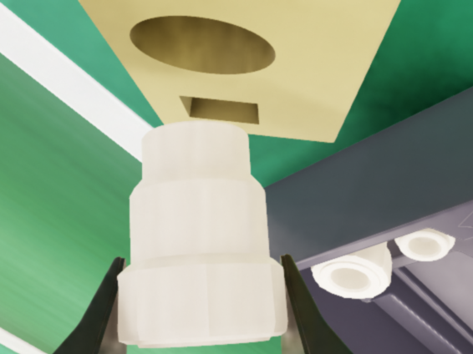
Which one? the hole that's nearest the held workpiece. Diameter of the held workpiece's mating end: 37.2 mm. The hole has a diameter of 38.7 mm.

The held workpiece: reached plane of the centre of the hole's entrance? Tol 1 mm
No
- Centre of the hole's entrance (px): (202, 48)
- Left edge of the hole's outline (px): (129, 36)
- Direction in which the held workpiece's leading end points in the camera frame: [-0.06, -0.98, 0.21]
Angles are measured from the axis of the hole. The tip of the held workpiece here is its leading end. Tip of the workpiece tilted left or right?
Left
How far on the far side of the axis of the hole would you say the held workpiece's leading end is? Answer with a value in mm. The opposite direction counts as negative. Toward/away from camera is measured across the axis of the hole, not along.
12.8
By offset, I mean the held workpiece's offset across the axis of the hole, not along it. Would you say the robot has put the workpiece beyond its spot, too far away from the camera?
Yes
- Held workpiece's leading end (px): (195, 138)
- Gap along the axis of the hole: 21.5 mm
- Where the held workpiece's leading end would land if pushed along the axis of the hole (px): (205, 65)
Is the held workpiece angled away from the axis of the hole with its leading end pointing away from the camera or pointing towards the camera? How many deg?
6 degrees away
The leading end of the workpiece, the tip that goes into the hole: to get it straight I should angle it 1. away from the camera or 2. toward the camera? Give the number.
2
